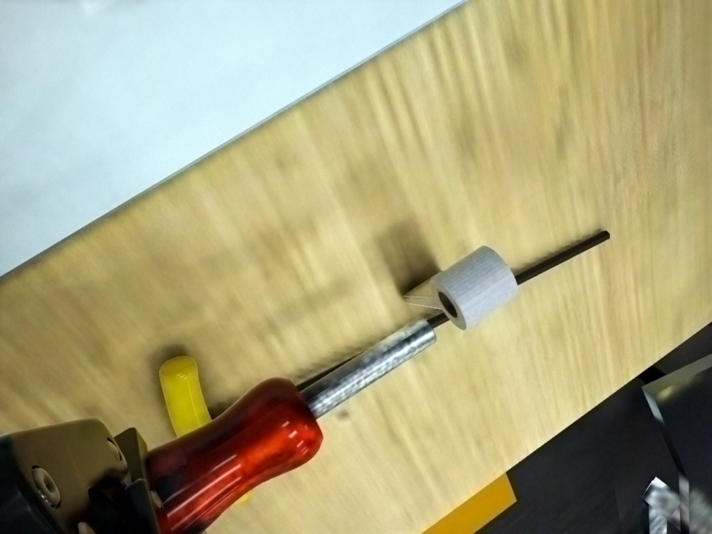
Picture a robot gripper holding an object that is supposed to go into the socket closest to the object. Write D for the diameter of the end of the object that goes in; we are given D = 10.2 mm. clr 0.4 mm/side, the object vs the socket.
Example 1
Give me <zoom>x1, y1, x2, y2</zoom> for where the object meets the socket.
<zoom>340, 240, 520, 420</zoom>
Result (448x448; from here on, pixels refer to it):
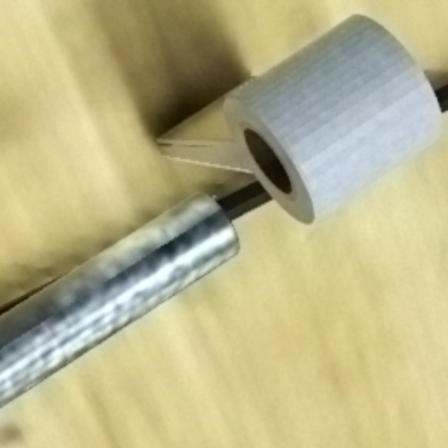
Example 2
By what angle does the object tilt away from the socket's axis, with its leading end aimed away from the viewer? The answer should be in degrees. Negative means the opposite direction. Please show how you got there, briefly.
If it were straight, the object would be seen about 78° from end-on
It's seen about 70° from end-on
Its rear end leans 78 - 70 = 8° toward the viewer, so its leading end points away from the viewer
So: 8
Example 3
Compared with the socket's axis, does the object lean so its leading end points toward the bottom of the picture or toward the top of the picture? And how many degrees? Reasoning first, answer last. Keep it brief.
Leading end at [217, 222]
30 mm back along its center line: [38, 336]
If it were straight, that would be at [38, 342]
The difference has a component of 5.1 px toward the top of the picture
At about 7.52 px/mm, that's 5.1 / 7.52 = 0.7 mm
Its rear end leans asin(0.7 / 30) = 1° that way, so its leading end points toward the bottom of the picture
So: Down, 1°
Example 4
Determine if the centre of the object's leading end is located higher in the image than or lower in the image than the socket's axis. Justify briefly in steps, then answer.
Leading end at [217, 222], socket at [267, 161]
Gap along the axis ≈ 10.9 mm
Pushed straight in, it lands at [281, 180]
Its miss has a component of 23.4 px toward the bottom of the picture
Scale that way ≈ 7.18 px/mm
Offset = 23.4 / 7.18 = 3.3 mm
So: Lower
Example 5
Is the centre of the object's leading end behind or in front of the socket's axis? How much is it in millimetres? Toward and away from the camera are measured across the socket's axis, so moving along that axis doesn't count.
In front, 0.2 mm
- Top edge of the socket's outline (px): [245, 128]
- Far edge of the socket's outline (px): [259, 167]
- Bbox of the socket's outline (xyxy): [244, 128, 291, 194]
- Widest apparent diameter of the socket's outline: 78 px
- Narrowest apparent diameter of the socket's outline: 20 px
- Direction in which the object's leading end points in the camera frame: [0.83, -0.47, 0.29]
